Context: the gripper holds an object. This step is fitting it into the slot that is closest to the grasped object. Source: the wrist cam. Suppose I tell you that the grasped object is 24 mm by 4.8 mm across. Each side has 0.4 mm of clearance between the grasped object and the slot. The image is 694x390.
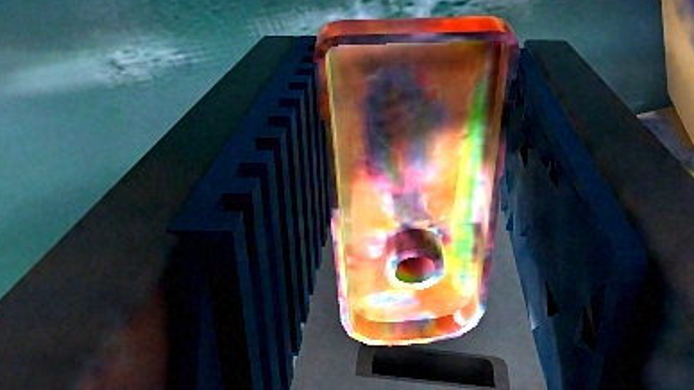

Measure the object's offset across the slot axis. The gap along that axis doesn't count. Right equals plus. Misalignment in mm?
-6.0 mm
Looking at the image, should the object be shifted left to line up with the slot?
No
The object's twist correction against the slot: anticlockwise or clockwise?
The twist correction is clockwise.
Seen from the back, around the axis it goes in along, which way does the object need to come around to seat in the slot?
Clockwise
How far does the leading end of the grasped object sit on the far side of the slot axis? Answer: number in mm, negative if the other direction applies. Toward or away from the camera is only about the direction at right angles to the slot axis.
-5.3
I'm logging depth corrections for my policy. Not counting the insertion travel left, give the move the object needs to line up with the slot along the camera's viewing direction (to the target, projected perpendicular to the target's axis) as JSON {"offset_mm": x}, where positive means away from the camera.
{"offset_mm": 5.3}
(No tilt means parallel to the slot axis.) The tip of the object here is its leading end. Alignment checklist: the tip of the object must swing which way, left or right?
left
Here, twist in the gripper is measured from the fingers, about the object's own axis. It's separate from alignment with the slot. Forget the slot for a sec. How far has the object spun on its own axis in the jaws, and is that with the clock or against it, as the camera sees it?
5 degrees against the clock
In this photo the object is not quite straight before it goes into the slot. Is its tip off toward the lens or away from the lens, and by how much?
Away from the lens, 3°
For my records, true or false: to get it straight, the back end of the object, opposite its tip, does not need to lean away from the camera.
False
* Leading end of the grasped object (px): (412, 330)
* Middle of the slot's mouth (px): (434, 366)
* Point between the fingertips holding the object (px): (415, 119)
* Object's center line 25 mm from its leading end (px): (414, 236)
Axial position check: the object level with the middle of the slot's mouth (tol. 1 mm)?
No
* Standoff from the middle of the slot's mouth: 16.5 mm
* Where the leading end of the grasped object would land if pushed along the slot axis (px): (397, 378)
